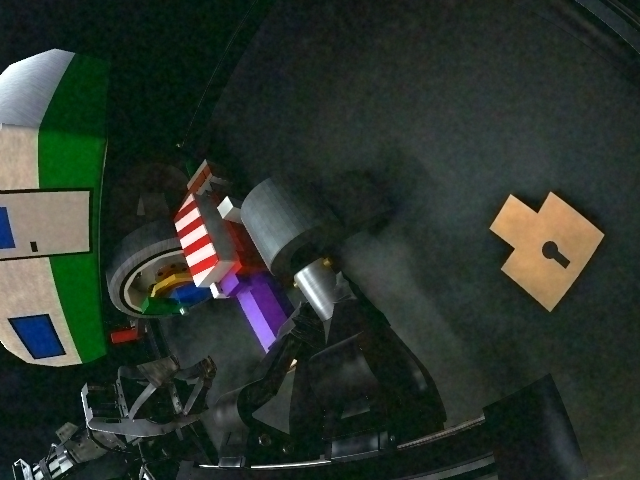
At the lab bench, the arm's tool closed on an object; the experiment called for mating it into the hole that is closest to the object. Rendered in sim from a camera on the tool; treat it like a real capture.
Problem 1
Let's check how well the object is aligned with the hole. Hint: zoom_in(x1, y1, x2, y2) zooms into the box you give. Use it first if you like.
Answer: zoom_in(250, 200, 370, 320)
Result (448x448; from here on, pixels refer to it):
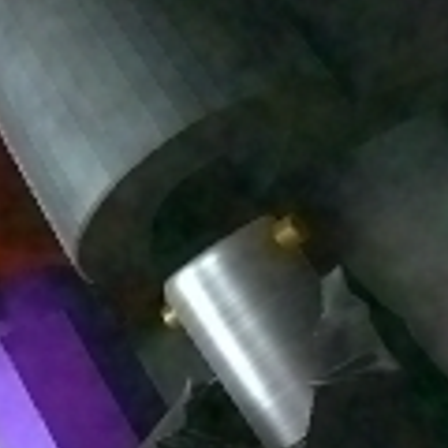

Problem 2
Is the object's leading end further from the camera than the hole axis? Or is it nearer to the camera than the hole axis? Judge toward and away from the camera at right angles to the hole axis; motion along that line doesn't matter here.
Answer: Nearer

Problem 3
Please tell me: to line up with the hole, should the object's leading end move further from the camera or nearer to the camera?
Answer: Further

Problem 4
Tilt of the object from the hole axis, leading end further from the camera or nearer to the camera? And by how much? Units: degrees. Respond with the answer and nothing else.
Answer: 15° nearer
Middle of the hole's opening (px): (218, 193)
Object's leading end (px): (217, 250)
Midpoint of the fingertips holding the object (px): (303, 349)
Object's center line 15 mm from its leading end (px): (276, 339)
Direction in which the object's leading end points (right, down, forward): [-0.55, -0.82, 0.16]
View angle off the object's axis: 84°
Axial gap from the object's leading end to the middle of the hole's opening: 8 mm
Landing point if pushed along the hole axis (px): (188, 205)
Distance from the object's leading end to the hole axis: 5 mm
